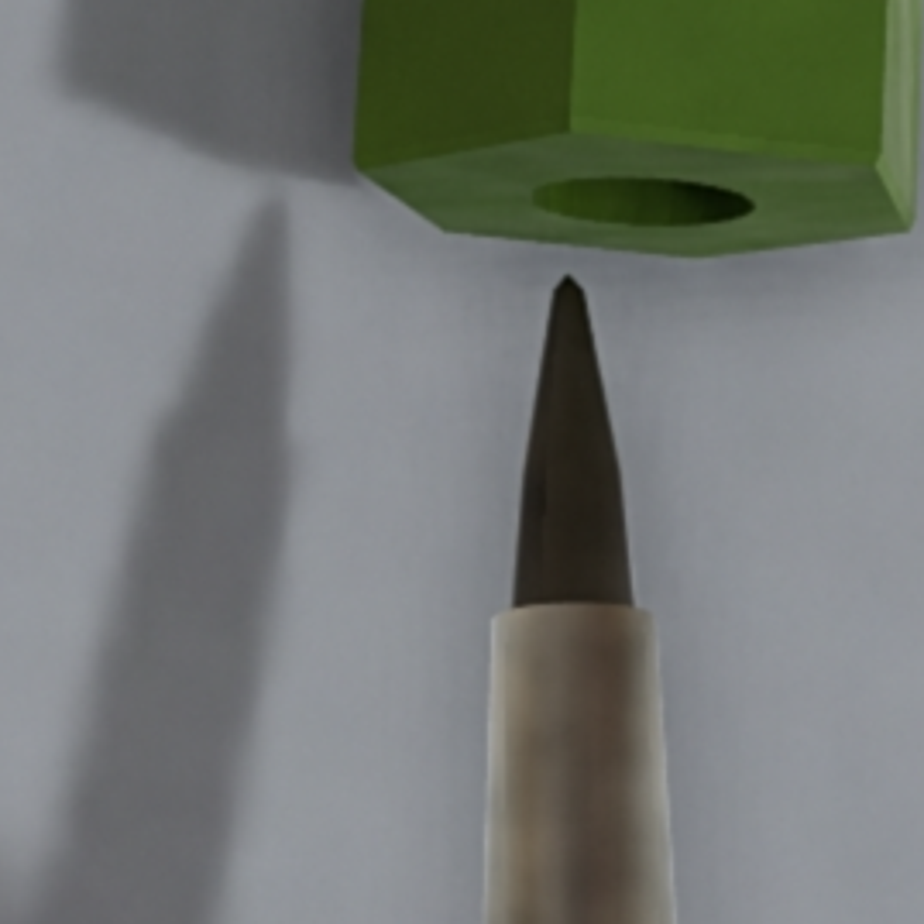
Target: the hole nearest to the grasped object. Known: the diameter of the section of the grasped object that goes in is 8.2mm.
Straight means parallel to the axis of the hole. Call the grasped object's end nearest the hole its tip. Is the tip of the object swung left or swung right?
It's swung left.

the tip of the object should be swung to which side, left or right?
right

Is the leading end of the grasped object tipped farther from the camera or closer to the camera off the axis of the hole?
farther

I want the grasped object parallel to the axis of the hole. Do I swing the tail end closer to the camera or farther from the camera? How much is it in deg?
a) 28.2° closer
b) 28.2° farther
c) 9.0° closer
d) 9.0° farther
d

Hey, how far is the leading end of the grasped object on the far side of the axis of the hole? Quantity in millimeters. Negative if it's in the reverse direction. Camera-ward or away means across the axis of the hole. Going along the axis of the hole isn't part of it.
3.5

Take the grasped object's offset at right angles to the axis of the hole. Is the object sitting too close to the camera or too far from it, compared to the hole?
Too far
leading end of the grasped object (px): [567, 272]
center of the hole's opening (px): [641, 202]
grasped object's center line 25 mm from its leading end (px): [577, 799]
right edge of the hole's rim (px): [755, 208]
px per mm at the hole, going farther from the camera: 4.6
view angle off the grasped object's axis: 70.5°
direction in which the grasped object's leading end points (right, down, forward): [-0.01, -0.96, 0.27]
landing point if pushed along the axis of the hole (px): [570, 215]
